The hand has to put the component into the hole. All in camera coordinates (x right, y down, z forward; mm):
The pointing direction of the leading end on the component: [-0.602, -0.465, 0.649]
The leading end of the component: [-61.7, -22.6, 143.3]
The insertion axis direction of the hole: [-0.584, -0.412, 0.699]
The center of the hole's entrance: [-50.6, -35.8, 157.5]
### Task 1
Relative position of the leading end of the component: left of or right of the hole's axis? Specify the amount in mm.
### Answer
Left, 20.1 mm

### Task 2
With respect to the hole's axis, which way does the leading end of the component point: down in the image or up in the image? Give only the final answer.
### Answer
Up

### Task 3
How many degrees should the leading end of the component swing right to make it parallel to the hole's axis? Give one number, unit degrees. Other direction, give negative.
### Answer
1

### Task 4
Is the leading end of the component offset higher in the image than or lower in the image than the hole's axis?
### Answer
Lower
